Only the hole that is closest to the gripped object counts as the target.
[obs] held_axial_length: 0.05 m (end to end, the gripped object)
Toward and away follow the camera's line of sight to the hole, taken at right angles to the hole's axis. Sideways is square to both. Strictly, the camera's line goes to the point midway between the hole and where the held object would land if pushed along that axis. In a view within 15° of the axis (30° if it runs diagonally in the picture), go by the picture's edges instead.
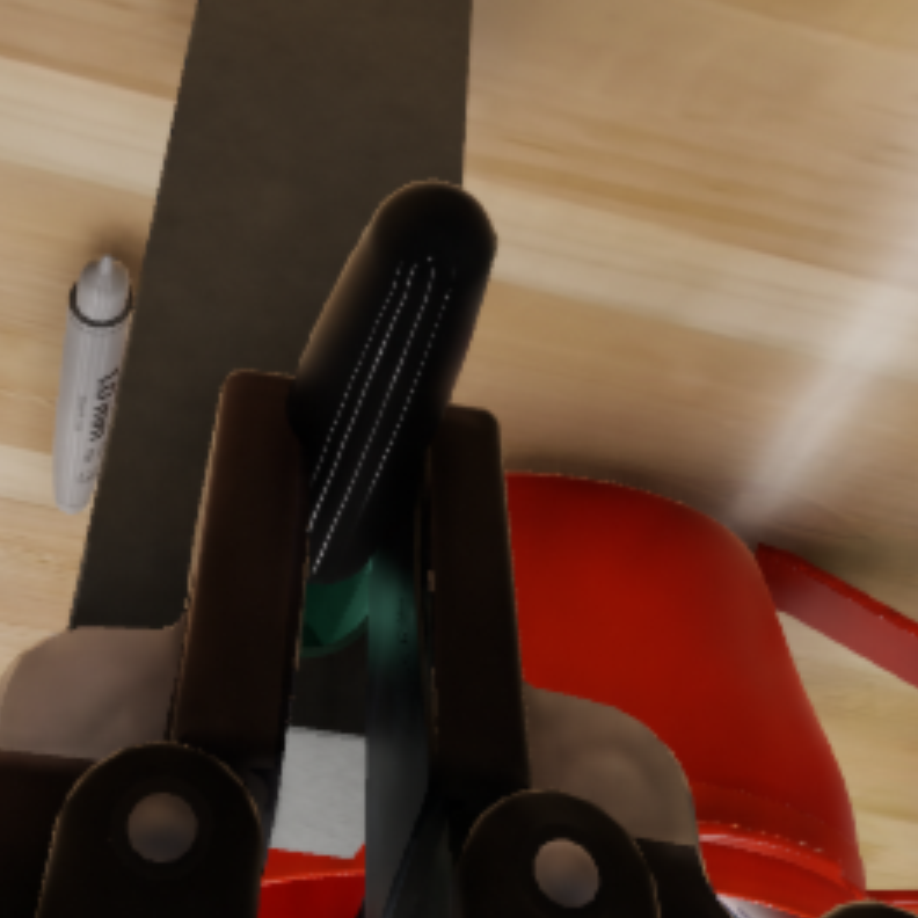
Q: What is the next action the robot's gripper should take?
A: It's lined up and straight, so guide it straight in.
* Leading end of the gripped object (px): [318, 521]
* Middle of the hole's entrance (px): [304, 566]
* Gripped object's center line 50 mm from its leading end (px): [445, 211]
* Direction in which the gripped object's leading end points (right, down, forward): [-0.21, 0.62, 0.75]
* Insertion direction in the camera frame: [-0.21, 0.62, 0.76]
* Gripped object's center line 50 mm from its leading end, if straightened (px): [447, 213]
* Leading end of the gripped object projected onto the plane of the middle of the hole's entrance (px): [299, 565]
